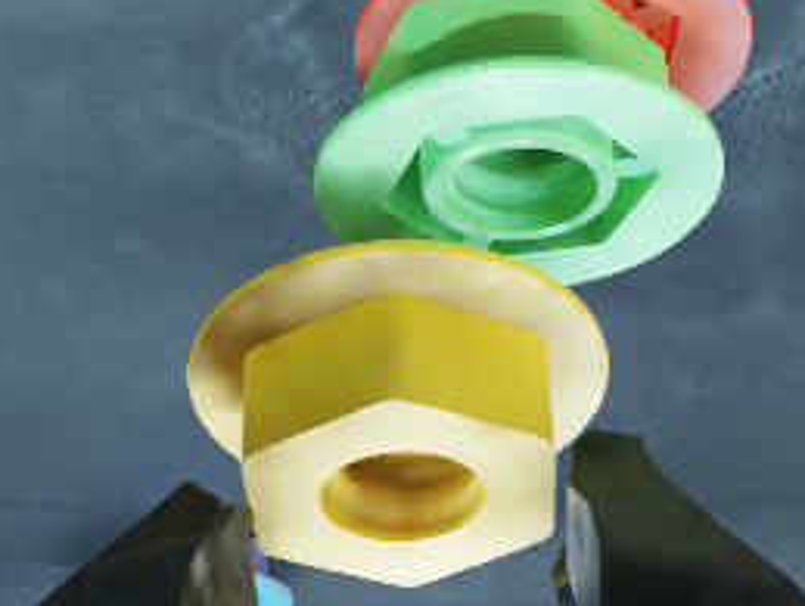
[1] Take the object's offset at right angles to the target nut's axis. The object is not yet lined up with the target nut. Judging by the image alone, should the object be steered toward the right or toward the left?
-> Toward the right

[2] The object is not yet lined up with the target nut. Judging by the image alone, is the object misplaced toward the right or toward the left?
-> Toward the left

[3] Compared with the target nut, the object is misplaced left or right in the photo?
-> Left

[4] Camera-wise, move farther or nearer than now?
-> Nearer

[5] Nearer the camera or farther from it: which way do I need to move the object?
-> Nearer the camera.

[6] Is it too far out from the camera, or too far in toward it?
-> Too far out from the camera, 6.1 mm.

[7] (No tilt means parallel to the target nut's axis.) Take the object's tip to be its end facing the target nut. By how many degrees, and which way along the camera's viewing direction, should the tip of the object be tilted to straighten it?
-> 9° toward the camera
